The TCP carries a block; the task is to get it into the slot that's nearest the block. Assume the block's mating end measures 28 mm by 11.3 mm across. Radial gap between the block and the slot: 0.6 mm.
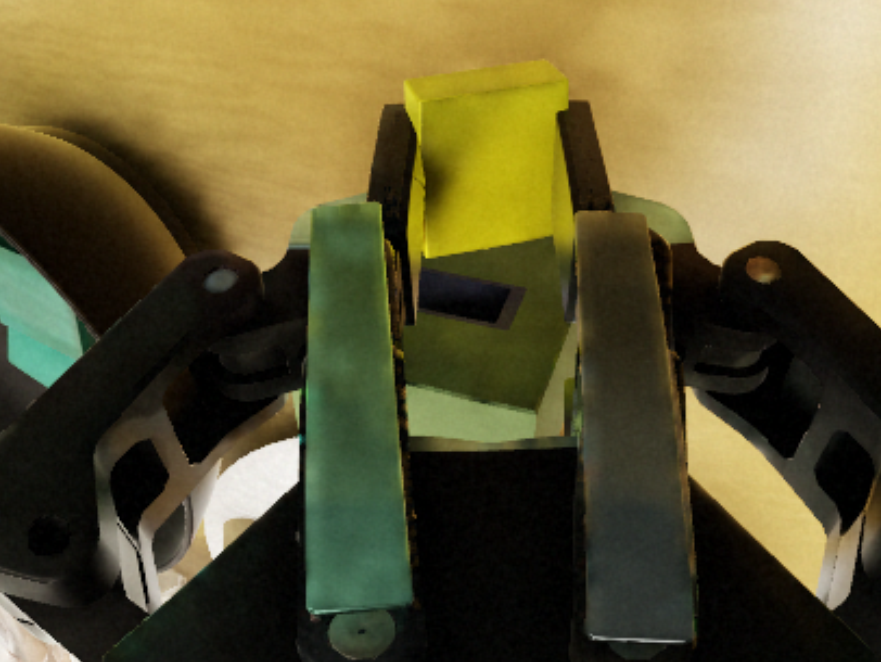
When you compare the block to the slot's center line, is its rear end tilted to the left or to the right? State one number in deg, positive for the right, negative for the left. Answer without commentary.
-0.7

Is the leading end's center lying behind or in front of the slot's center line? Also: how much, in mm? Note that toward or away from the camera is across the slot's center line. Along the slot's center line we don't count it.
6.0 mm in front

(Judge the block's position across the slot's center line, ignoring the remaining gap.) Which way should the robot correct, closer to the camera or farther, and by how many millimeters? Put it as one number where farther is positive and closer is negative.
+6.0 mm

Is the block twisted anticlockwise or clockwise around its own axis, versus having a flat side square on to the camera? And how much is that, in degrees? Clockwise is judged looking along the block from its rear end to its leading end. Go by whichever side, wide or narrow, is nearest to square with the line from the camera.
17.9 degrees anticlockwise

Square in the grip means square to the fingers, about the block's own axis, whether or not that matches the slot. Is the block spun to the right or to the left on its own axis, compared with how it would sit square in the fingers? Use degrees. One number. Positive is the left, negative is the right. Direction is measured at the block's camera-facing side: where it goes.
-17.2

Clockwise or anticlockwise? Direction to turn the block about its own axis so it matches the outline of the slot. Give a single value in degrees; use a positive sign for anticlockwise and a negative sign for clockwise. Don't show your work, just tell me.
-35.5

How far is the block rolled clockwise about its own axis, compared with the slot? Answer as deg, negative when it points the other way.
-35.5

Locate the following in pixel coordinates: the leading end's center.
(486, 233)

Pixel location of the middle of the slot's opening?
(439, 292)

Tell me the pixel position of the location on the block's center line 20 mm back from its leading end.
(486, 142)

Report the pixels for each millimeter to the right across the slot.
4.6

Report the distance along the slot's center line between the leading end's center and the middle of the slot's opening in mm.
19.3 mm

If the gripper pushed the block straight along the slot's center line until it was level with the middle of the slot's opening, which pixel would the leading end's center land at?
(485, 309)
